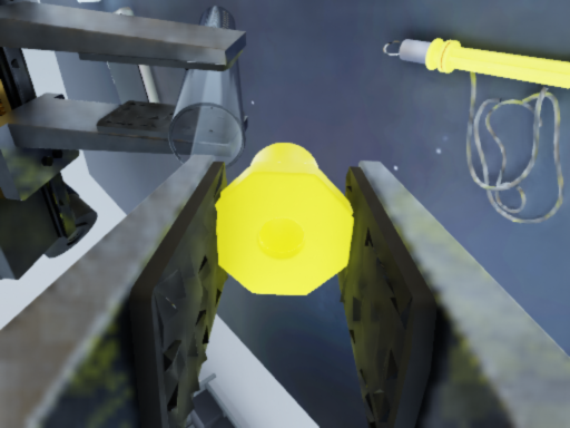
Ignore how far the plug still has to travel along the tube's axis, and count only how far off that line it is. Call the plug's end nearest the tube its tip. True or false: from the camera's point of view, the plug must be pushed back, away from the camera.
False
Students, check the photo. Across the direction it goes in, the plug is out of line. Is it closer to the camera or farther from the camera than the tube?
Farther
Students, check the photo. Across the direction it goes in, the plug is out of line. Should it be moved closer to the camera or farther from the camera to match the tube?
Closer
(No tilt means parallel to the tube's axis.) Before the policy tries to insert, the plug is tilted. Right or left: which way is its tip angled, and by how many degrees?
Right, 7 degrees
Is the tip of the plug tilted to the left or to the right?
The tip is tilted to the right.
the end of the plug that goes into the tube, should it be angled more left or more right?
left
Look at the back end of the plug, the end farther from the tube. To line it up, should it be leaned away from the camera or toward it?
Away
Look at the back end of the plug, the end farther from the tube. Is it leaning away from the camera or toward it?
Toward it
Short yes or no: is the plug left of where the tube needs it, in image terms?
No
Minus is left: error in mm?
17.4 mm
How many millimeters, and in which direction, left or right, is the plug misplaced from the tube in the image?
17.4 mm, right
